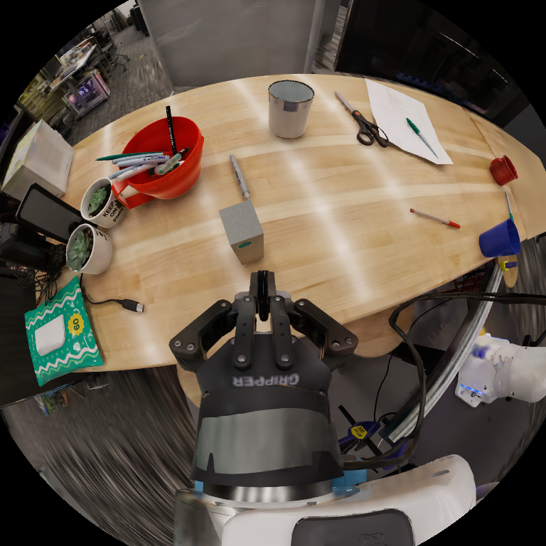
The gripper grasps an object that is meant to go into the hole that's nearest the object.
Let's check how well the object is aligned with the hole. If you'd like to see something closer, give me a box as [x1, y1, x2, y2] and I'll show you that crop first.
[190, 190, 320, 320]
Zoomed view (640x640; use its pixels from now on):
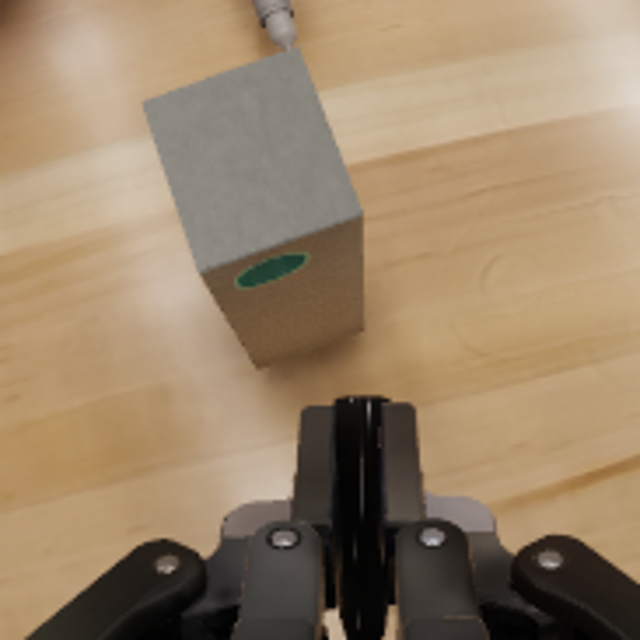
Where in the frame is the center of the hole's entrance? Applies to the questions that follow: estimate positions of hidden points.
x=270, y=270
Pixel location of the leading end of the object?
x=361, y=398
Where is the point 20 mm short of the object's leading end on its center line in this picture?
x=362, y=497
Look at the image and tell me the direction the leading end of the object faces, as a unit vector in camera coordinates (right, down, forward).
[-0.02, -0.99, 0.10]
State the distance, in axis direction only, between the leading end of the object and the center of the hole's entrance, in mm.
31.5
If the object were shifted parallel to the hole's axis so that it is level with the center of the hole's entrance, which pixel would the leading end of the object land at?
x=308, y=258
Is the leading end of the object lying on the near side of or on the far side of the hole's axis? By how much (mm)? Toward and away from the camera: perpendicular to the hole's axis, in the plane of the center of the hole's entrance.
Hard to tell from this view: somewhere between 6.0 mm to the near side and 5.0 mm to the far side. A closer look or another angle would help.
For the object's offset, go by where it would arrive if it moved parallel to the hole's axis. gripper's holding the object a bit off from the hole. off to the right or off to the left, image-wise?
to the right
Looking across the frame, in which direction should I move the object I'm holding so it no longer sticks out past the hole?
To the left.
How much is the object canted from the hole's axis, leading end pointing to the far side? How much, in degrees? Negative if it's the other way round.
-1.8
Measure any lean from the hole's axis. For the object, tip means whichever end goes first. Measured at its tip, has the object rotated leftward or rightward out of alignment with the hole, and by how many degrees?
Rightward, 19.7°
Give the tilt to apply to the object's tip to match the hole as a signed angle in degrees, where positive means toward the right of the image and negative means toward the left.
-19.7°
